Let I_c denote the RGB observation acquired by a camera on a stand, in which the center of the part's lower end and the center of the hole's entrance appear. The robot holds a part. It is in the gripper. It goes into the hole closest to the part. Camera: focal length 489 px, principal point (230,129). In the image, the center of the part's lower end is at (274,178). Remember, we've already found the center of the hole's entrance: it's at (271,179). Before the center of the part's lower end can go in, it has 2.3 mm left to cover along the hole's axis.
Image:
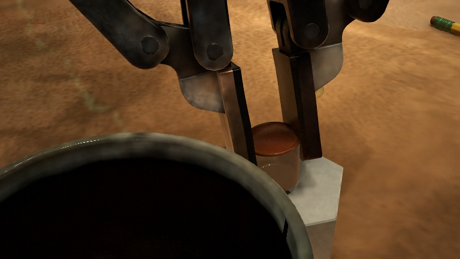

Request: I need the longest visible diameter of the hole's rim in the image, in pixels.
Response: 53
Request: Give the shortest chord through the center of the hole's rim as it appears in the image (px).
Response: 34
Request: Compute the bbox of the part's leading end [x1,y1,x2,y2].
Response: [250, 163, 299, 194]
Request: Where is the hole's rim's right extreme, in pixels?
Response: (298,181)
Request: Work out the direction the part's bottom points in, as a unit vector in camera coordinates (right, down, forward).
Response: [0.11, 0.83, 0.55]
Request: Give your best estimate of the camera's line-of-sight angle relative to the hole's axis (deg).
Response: 50
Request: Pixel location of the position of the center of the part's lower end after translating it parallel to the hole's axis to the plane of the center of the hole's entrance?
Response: (274,183)
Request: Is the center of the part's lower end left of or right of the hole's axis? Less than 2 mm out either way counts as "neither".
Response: neither
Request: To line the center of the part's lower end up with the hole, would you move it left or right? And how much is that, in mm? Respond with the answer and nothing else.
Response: 1 mm left
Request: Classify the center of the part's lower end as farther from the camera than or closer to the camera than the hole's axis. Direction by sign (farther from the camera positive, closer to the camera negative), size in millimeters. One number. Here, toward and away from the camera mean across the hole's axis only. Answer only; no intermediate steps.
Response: -2
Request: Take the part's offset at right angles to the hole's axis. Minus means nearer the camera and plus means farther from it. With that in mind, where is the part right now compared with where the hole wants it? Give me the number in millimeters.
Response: -2 mm
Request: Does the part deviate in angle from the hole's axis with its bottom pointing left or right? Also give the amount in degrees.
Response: 6 degrees right
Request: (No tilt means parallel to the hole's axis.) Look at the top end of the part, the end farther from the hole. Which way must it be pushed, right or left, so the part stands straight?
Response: Right
